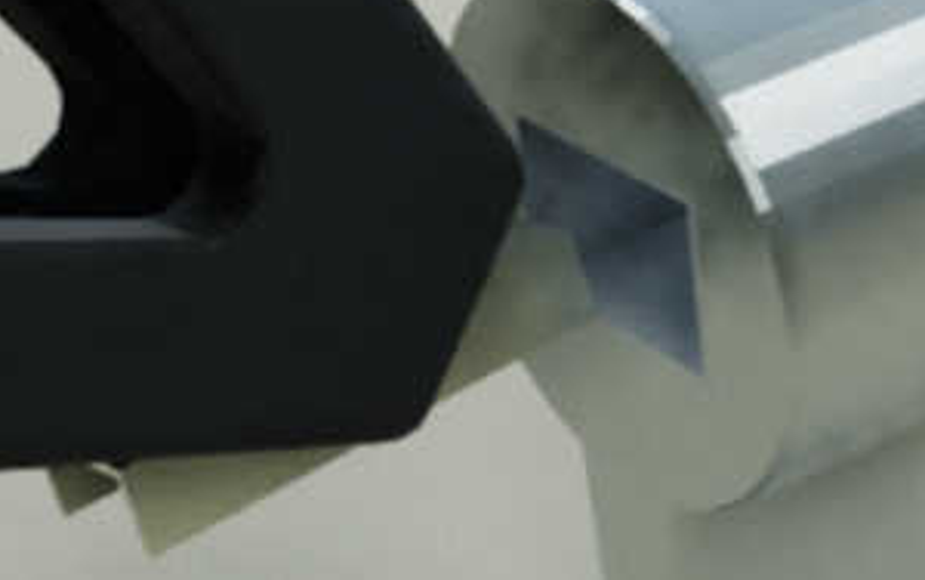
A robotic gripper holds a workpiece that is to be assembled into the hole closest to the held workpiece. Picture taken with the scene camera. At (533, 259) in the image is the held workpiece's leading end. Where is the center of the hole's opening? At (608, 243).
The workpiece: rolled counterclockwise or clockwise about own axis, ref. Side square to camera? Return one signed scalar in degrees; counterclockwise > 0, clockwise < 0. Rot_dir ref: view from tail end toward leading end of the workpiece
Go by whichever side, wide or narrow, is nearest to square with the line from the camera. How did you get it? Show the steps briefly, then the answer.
Across its leading end, its midline runs from (519, 217) to (546, 300)
Square to the camera, that would run from (510, 218) to (555, 300)
So it's rolled about 23° clockwise
So: -23

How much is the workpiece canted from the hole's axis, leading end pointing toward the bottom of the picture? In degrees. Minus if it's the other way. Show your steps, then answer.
Leading end at (533, 259)
20 mm back along its center line: (183, 443)
If it were straight, that would be at (174, 409)
The difference has a component of 35.1 px toward the bottom of the picture
At about 21.96 px/mm, that's 35.1 / 21.96 = 1.6 mm
Its tail end leans asin(1.6 / 20) = 5° that way, so its leading end points toward the top of the picture
So: -5

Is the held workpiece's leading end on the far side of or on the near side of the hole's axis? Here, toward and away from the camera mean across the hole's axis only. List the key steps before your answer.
Leading end at (533, 259), hole at (608, 243)
Gap along the axis ≈ 1.8 mm
Pushed straight in, it lands at (562, 246)
Its miss has a component of 43.6 px to the far side
Scale that way ≈ 10.04 px/mm
Offset = 43.6 / 10.04 = 4.3 mm
So: Far side

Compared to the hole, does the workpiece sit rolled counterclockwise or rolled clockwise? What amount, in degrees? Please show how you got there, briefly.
Across its leading end, its midline runs from (519, 217) to (546, 300)
Matched to the hole, that would run from (524, 219) to (541, 298)
So it's rolled about 11° counterclockwise
So: Counterclockwise, 11°

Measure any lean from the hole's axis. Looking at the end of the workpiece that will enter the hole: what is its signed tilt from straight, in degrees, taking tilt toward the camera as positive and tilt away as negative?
2°

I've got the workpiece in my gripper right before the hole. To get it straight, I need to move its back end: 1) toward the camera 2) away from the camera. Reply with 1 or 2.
1
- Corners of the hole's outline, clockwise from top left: (516, 114), (686, 204), (703, 375), (536, 279)
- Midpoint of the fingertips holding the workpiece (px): (404, 278)
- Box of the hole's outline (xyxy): [516, 114, 703, 375]
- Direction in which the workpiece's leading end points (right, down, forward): [0.73, -0.44, 0.52]
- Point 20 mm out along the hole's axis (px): (249, 395)
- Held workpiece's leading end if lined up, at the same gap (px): (578, 256)
